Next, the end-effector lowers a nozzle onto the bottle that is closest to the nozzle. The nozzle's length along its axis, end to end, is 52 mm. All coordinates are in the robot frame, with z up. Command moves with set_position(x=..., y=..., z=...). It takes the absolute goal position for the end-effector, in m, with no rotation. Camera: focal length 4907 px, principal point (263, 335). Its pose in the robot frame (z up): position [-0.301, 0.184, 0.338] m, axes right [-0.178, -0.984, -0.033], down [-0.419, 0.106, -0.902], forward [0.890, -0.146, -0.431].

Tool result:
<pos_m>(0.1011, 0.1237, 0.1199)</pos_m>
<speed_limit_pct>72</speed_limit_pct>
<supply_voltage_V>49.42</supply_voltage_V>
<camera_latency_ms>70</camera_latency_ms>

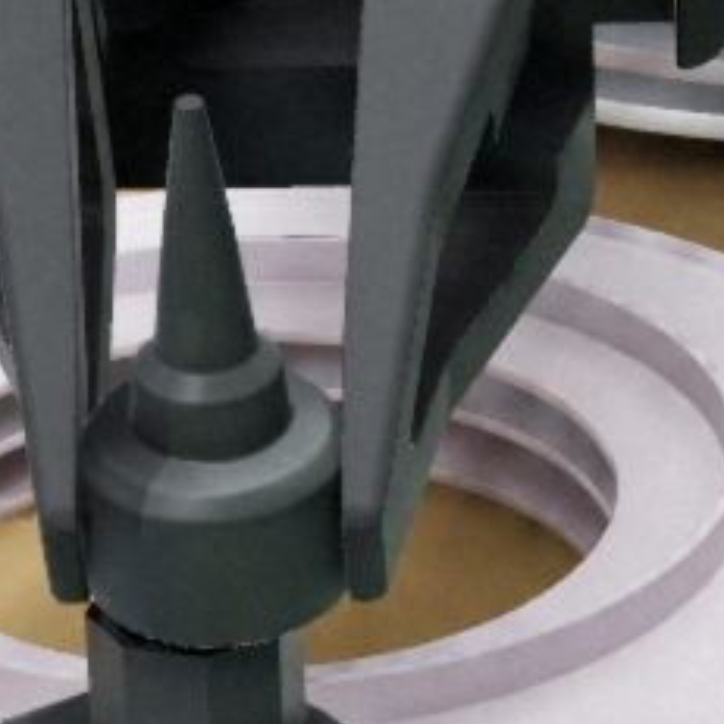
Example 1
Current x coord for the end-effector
0.1011 m
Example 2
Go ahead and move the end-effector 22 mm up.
set_position(x=0.1011, y=0.1237, z=0.1419)
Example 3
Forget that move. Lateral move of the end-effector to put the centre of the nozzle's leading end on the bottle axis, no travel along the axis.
set_position(x=0.1036, y=0.1262, z=0.1199)
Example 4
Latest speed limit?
72%
